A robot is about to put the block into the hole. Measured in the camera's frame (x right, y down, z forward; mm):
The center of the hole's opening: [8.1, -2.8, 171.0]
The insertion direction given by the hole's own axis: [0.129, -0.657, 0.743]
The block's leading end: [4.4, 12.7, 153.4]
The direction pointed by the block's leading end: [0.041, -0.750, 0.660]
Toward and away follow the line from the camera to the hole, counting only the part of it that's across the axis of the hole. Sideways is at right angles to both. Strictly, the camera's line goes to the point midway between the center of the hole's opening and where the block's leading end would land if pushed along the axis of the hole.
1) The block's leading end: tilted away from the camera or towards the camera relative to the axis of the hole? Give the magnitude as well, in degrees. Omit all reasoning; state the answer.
6.8 degrees towards
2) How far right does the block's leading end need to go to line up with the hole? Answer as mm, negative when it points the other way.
1
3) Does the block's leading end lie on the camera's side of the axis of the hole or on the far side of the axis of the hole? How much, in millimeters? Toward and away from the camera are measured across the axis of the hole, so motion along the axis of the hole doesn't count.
0 mm
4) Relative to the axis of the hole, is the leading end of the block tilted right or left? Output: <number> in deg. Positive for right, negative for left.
-5.6
